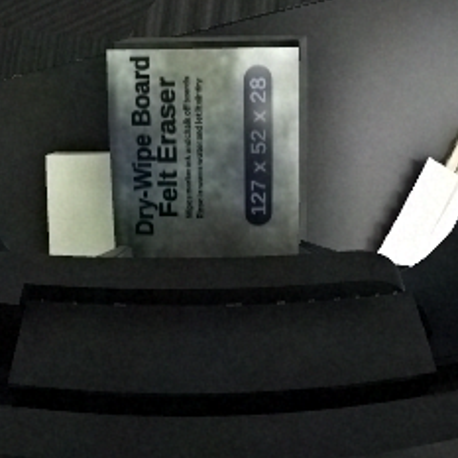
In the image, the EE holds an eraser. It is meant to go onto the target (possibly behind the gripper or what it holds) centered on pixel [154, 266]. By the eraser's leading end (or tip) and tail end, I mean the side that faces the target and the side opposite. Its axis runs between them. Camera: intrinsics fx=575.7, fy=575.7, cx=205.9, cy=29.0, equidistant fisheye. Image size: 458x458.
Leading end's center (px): x=220, y=239
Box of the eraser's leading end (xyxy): [129, 34, 306, 399]
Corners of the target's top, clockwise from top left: x=45, y=153, x=264, y=149, x=270, y=371, x=56, y=362
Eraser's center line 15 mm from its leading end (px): x=220, y=256
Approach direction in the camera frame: [0.12, 0.19, 0.98]
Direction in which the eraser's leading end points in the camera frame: [0.04, 0.02, 1.00]
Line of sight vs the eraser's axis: 20°
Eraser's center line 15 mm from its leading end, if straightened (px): x=216, y=247

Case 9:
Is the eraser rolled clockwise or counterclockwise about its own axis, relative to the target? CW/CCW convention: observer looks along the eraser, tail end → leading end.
Clockwise

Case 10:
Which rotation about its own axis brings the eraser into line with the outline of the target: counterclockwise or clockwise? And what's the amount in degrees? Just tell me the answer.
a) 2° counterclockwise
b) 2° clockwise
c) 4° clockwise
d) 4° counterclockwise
a

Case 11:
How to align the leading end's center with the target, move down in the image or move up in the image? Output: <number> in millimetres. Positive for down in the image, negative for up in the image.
12.8

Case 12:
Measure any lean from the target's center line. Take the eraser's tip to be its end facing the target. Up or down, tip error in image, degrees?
Up 10°

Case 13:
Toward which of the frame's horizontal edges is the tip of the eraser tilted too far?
Toward the top edge

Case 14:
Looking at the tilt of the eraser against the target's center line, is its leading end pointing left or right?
Left

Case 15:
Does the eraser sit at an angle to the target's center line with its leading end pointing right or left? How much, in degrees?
Left, 4°
